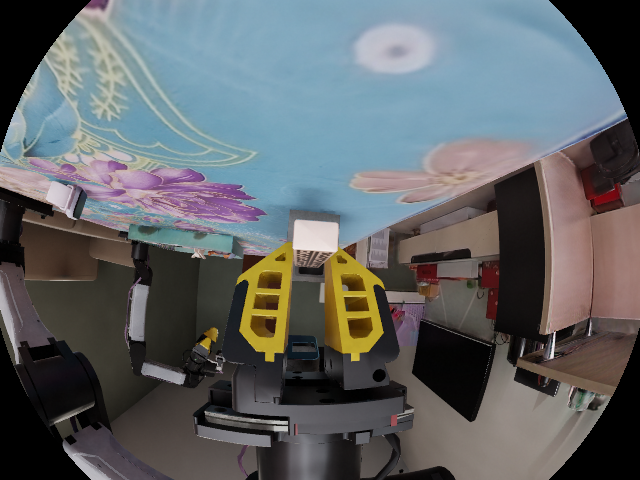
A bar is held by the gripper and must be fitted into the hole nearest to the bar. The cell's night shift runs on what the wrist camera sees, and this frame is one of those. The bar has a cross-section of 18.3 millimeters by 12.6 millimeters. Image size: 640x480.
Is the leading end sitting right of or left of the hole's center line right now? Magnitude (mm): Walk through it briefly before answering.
Leading end at (307, 258), hole at (312, 264)
Gap along the axis ≈ 5.2 mm
Pushed straight in, it lands at (307, 259)
Its miss has a component of 5.7 px left
Scale that way ≈ 1.31 px/mm
Offset = 5.7 / 1.31 = 4.4 mm
Answer: 4.4 mm left

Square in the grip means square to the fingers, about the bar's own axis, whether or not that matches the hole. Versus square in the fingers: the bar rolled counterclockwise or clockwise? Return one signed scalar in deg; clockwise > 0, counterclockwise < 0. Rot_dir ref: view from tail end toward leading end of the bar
2

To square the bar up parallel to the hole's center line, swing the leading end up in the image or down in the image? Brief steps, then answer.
Leading end at (307, 258)
50 mm back along its center line: (311, 247)
If it were straight, that would be at (307, 253)
The difference has a component of 5.9 px up in the image
At about 1.89 px/mm, that's 5.9 / 1.89 = 3.1 mm
Its tail end leans asin(3.1 / 50) = 4° that way, so its leading end points down in the image
Answer: up

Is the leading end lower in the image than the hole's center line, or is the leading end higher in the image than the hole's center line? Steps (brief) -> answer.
Leading end at (307, 258), hole at (312, 264)
Gap along the axis ≈ 5.2 mm
Pushed straight in, it lands at (307, 259)
Its miss has a component of 5.3 px up in the image
Scale that way ≈ 1.3 px/mm
Offset = 5.3 / 1.3 = 4.1 mm
Answer: higher
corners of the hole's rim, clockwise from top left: (299, 252), (327, 255), (326, 275), (297, 273)
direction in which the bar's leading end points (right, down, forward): [-0.10, 0.20, 0.98]
